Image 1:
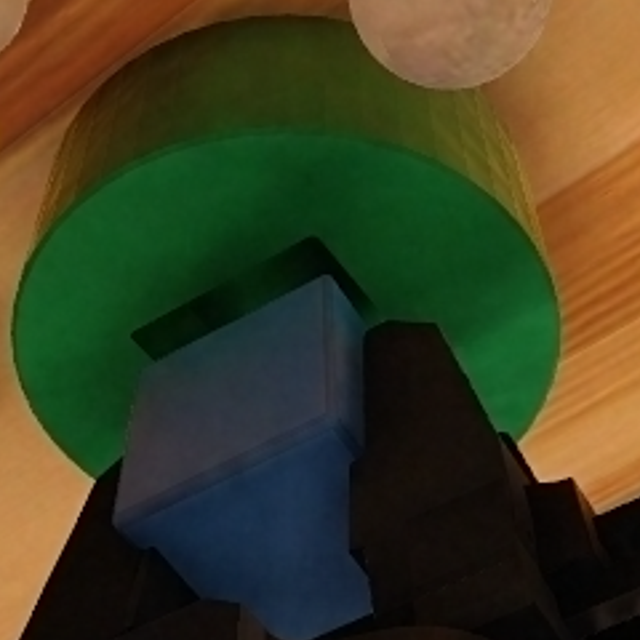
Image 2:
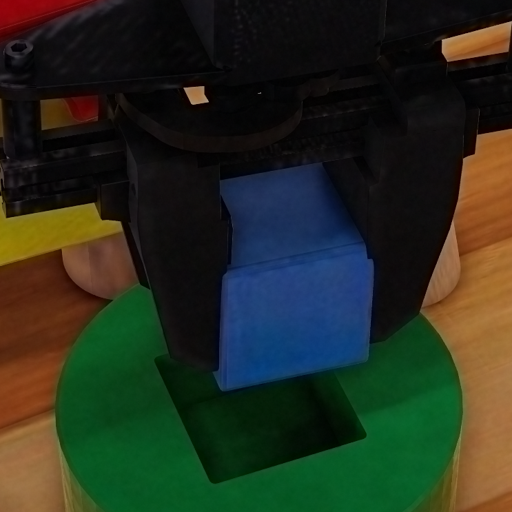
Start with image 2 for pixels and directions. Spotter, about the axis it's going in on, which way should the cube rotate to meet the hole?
Counterclockwise
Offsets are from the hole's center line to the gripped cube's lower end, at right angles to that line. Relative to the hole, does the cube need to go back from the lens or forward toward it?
Forward toward the lens, 5 mm.
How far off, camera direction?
5 mm too far from the camera.
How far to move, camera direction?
5 mm toward the camera.
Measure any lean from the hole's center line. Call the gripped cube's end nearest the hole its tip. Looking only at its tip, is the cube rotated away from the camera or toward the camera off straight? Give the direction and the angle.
Toward the camera, 5.9°
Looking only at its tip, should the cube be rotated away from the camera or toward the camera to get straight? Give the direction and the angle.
Away from the camera, 5.9°
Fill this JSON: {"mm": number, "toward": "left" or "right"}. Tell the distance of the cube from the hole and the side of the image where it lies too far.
{"mm": 2, "toward": "right"}
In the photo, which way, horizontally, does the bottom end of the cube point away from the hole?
Left
